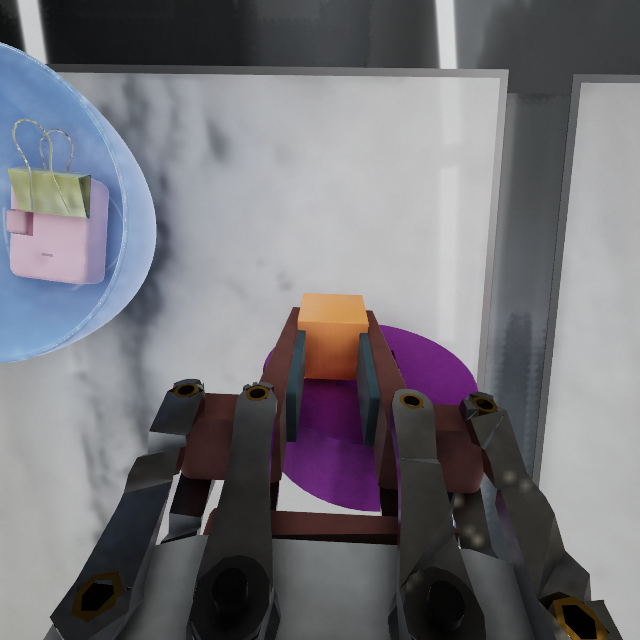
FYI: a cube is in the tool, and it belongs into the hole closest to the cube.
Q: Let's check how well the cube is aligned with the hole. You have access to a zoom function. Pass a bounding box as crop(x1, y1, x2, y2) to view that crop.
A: crop(180, 250, 410, 480)
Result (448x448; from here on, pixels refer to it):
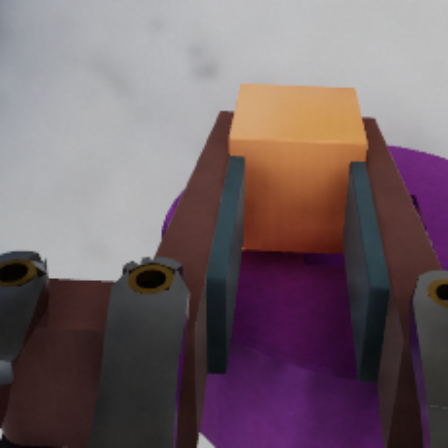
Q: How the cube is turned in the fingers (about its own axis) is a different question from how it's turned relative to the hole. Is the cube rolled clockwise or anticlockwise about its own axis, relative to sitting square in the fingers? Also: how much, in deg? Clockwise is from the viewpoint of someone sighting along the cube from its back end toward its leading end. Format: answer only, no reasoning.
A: 0 degrees
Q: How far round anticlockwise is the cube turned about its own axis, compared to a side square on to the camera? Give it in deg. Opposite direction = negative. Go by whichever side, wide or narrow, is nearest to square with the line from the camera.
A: 1
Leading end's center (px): (292, 215)
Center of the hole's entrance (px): (364, 226)
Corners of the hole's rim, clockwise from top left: (300, 190), (415, 195), (441, 270), (303, 265)
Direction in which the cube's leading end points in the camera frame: [-0.03, 0.90, 0.44]
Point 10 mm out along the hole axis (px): (368, 190)
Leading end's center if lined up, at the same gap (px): (365, 219)
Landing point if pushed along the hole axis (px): (292, 223)
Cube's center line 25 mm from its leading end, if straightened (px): (297, 118)
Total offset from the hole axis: 17 mm
